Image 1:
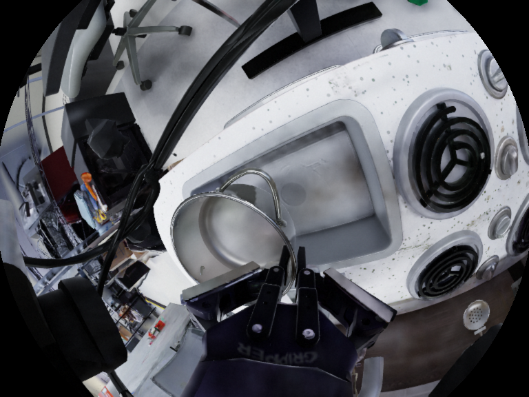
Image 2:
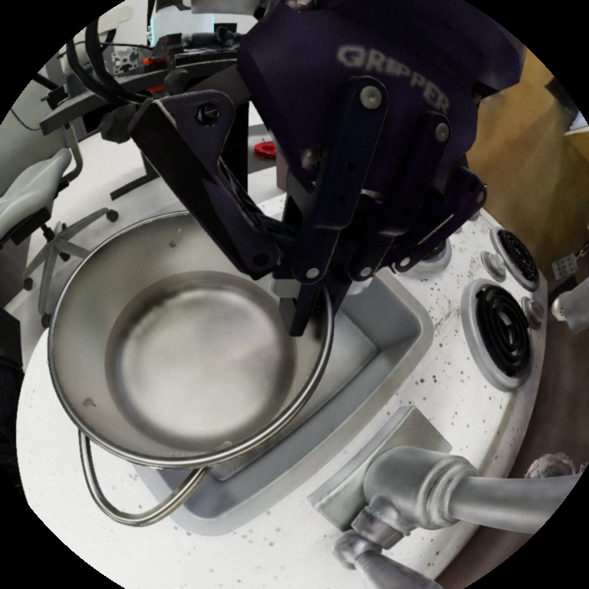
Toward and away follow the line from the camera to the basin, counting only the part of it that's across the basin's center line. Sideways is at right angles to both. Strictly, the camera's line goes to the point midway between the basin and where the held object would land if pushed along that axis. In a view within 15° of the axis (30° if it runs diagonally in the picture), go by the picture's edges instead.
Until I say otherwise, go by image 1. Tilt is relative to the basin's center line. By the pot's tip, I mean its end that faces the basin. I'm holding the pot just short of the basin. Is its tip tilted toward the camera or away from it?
Away from the camera.

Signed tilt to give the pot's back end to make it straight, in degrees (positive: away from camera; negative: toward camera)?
+9°

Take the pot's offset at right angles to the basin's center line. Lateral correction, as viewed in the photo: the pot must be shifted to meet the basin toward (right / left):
Right

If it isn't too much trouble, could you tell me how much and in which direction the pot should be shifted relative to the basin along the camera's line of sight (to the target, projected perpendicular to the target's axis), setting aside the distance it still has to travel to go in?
28.0 mm toward the camera

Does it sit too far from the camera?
Yes.
